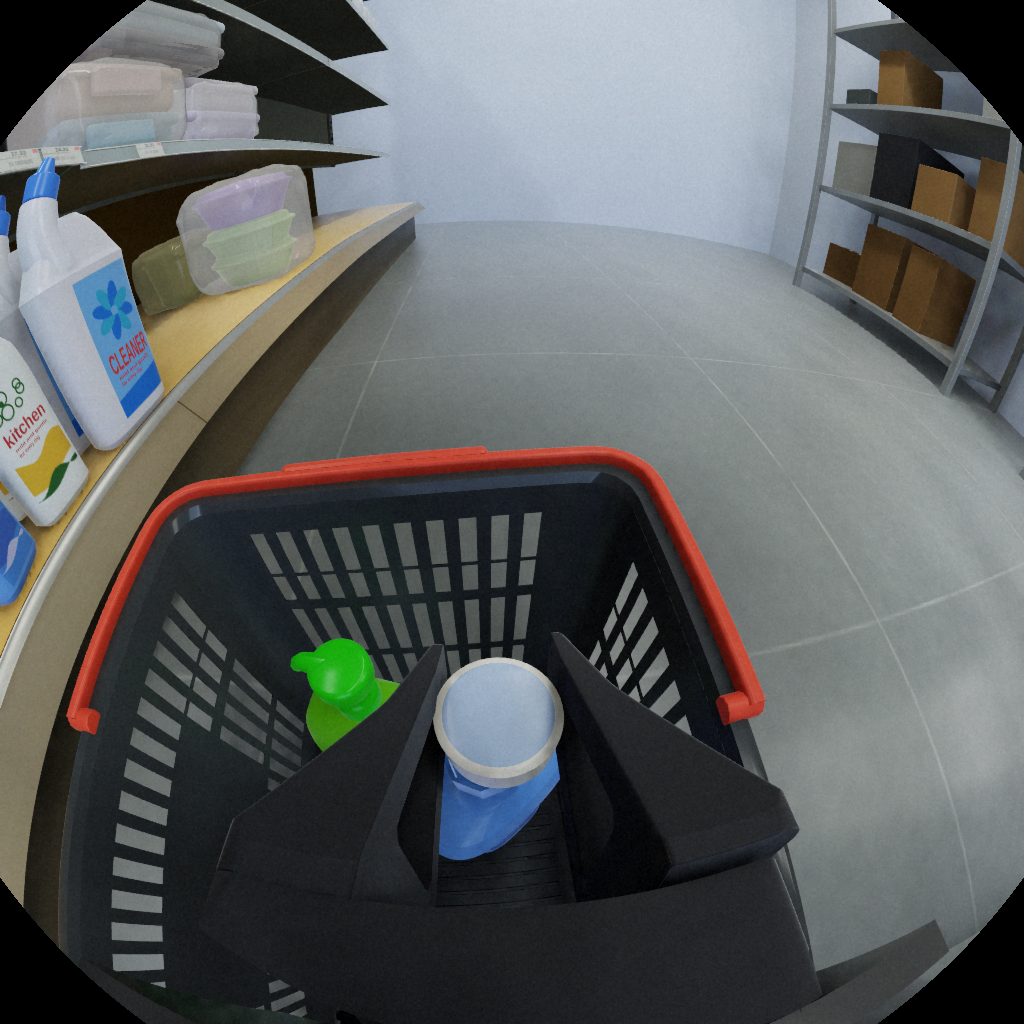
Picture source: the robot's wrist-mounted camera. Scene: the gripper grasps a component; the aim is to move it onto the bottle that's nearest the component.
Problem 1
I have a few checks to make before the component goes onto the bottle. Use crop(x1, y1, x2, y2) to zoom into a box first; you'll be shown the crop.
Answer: crop(390, 670, 630, 910)
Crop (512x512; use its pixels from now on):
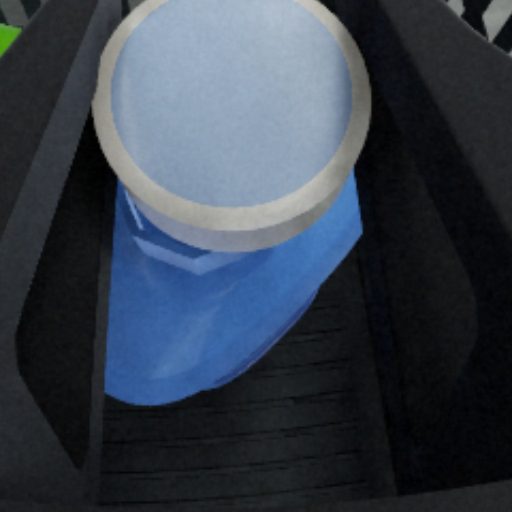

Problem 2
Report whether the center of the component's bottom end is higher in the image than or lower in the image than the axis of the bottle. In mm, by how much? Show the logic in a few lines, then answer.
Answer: Leading end at (233, 140), bottle at (192, 179)
Gap along the axis ≈ 20.5 mm
Pushed straight on, it lands at (236, 177)
Its miss has a component of 3.0 px toward the top of the picture
Scale that way ≈ 6.42 px/mm
Offset = 3.0 / 6.42 = 0.5 mm
Final answer: Higher, 0.5 mm

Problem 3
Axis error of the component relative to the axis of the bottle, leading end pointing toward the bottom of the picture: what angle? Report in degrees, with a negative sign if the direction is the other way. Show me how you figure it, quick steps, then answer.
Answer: Leading end at (233, 140)
20 mm back along its center line: (231, 96)
If it were straight, that would be at (230, 91)
The difference has a component of 5.0 px toward the bottom of the picture
At about 8.66 px/mm, that's 5.0 / 8.66 = 0.6 mm
Its tail end leans asin(0.6 / 20) = 2° that way, so its leading end points toward the top of the picture
Final answer: -2

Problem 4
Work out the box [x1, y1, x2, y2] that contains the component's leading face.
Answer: [116, 34, 351, 253]

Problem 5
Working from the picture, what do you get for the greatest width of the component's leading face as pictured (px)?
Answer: 236 px

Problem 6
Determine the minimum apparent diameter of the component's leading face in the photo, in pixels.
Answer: 218 px

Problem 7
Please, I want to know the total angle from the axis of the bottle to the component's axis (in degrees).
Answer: 2°

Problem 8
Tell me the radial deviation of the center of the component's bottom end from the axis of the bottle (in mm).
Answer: 6.3 mm
